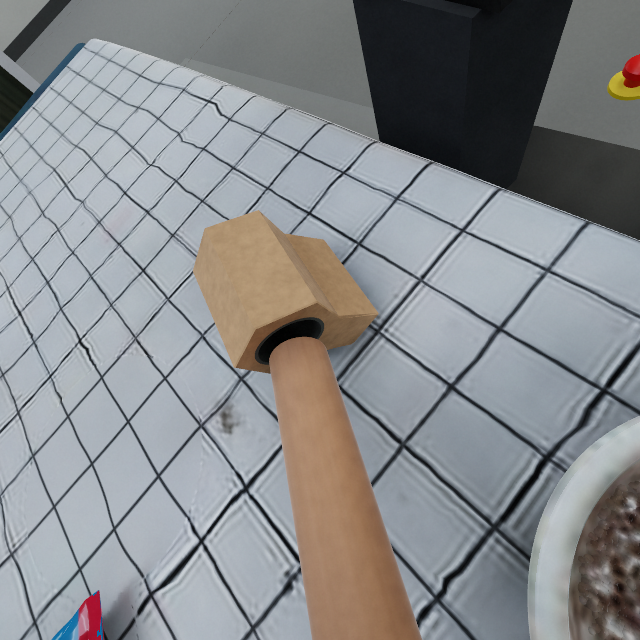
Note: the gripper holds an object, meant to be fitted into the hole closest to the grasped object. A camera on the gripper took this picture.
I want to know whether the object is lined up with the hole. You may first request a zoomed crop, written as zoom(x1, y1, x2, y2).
zoom(120, 250, 470, 600)
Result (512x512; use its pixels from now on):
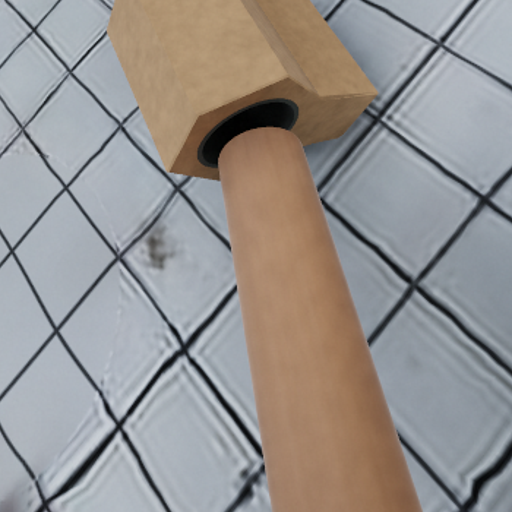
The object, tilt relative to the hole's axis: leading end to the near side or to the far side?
Far side
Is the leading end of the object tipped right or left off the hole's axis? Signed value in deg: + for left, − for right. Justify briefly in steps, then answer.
Leading end at (260, 155)
50 mm back along its center line: (300, 318)
If it were straight, that would be at (345, 311)
The difference has a component of 41.7 px left
At about 4.11 px/mm, that's 41.7 / 4.11 = 10.1 mm
Its rear end leans asin(10.1 / 50) = 12° that way, so its leading end points right
Final answer: -12
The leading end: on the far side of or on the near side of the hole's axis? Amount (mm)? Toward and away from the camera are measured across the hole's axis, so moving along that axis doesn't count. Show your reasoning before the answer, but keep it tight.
Leading end at (260, 155), hole at (249, 135)
Gap along the axis ≈ 6.9 mm
Pushed straight in, it lands at (251, 137)
Its miss has a component of 3.0 px to the far side
Scale that way ≈ 1.38 px/mm
Offset = 3.0 / 1.38 = 2.2 mm
Final answer: Far side, 2.2 mm
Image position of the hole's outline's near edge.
(238, 113)
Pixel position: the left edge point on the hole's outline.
(204, 159)
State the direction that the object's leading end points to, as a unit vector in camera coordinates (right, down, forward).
[-0.23, -0.68, 0.69]
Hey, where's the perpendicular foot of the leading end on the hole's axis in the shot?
(259, 152)
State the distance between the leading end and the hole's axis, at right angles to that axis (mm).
2.1 mm
